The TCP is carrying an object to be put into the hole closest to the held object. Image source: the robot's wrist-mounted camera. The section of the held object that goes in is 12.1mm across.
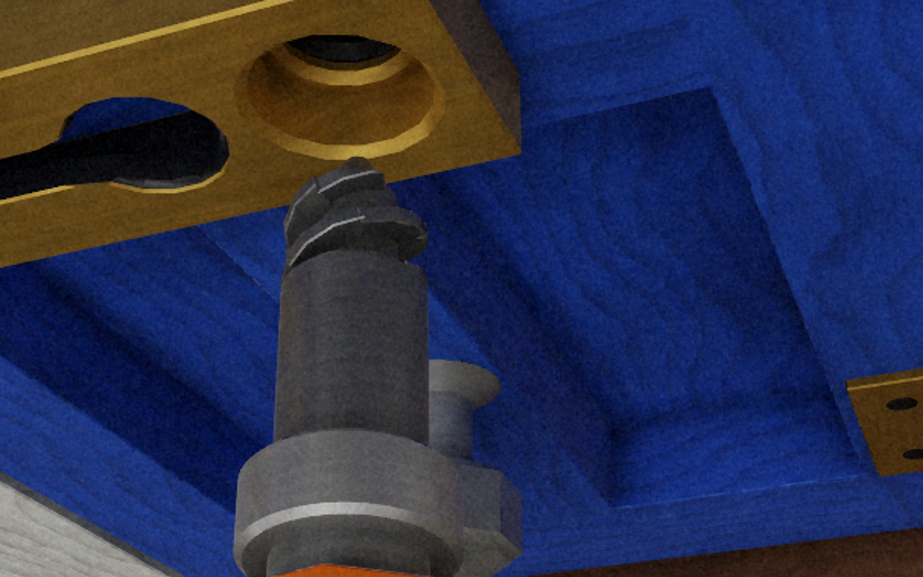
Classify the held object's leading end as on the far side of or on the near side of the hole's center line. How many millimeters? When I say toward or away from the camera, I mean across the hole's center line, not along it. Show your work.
Leading end at (357, 162), hole at (339, 97)
Gap along the axis ≈ 13.2 mm
Pushed straight in, it lands at (360, 34)
Its miss has a component of 63.7 px to the near side
Scale that way ≈ 6.72 px/mm
Offset = 63.7 / 6.72 = 9.5 mm
=> 9.5 mm to the near side
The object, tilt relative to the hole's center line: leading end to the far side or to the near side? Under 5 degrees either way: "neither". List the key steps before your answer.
Leading end at (357, 162)
30 mm back along its center line: (351, 467)
If it were straight, that would be at (350, 489)
The difference has a component of 18.8 px to the near side
At about 4.81 px/mm, that's 18.8 / 4.81 = 3.9 mm
Its rear end leans asin(3.9 / 30) = 7° that way, so its leading end points to the far side
=> far side
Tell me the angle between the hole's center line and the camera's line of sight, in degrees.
55
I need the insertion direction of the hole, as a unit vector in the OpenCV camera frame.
[0.00, -0.93, 0.37]
